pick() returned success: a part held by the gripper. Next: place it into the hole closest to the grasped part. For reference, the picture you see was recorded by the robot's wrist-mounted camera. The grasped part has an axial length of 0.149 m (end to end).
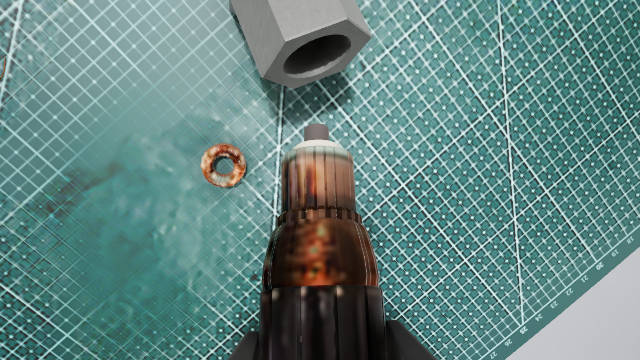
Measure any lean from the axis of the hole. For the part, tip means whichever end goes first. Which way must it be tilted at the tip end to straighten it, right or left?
left

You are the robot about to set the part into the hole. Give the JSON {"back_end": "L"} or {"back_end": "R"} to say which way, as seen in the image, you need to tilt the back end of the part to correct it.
{"back_end": "R"}
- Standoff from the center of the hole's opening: 19.2 mm
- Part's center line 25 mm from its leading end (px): (319, 217)

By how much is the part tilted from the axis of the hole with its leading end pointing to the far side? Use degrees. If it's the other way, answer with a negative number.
+9

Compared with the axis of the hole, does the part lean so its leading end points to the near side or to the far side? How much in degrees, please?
Far side, 9°
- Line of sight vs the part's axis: 65°
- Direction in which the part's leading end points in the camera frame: [-0.03, -0.95, 0.31]
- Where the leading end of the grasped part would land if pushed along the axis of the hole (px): (291, 67)
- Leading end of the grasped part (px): (316, 127)
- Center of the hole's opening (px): (317, 57)
